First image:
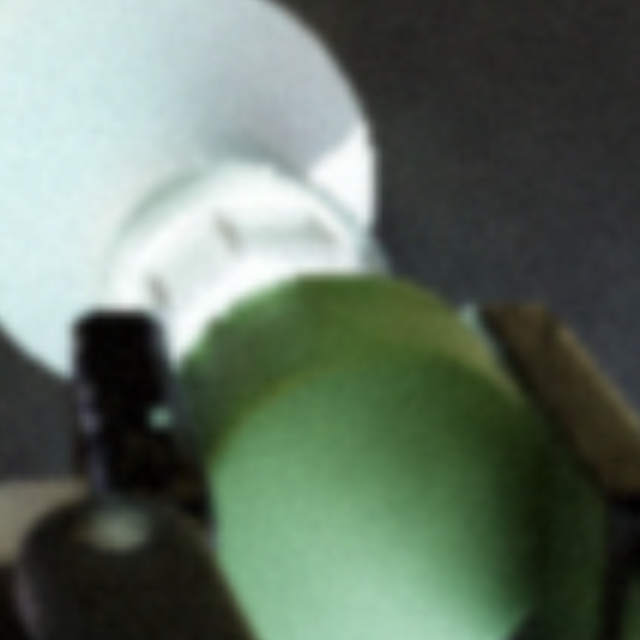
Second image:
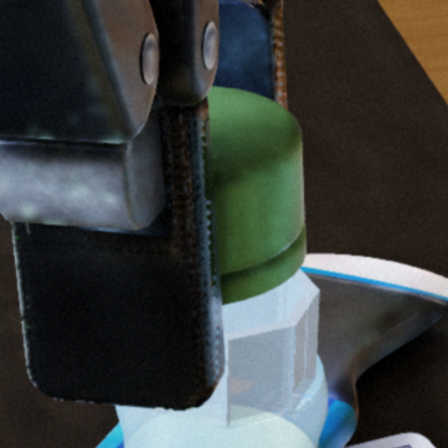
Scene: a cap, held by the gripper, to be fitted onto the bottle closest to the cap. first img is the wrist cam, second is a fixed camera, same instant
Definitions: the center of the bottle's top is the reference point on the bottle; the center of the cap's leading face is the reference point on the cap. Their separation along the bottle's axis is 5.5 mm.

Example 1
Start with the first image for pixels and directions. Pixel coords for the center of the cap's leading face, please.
(330, 435)
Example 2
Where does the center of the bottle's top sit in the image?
(283, 369)
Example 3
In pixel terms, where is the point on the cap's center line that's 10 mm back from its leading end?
(356, 493)
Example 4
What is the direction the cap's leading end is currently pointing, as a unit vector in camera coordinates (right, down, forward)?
[0.02, -0.25, 0.97]
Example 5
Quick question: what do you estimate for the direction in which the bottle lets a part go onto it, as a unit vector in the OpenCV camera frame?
[-0.02, -0.17, 0.99]
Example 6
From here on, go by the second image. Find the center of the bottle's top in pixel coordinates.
(225, 289)
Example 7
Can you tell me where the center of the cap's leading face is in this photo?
(189, 255)
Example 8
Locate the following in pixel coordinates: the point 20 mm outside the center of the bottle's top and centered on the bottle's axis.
(228, 139)
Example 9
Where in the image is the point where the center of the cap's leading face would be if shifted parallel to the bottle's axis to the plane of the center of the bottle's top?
(188, 295)
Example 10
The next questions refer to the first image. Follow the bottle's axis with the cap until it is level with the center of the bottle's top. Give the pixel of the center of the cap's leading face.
(314, 412)
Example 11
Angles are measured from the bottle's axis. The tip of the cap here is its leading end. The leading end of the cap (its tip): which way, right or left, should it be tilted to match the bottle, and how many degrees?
Left, 2°
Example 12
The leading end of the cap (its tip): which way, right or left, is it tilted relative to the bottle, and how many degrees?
Right, 2°
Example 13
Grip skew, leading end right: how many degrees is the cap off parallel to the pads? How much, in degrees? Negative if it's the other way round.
0
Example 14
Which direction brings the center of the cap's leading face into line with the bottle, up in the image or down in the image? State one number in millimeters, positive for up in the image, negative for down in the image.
+3.6
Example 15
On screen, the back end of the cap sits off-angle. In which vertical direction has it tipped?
Down
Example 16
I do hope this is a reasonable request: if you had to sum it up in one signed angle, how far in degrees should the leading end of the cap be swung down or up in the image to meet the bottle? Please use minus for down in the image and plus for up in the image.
-5°
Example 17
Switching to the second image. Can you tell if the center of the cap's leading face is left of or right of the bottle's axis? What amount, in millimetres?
4.3 mm left
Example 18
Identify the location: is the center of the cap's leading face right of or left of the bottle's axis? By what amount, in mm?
4.3 mm left
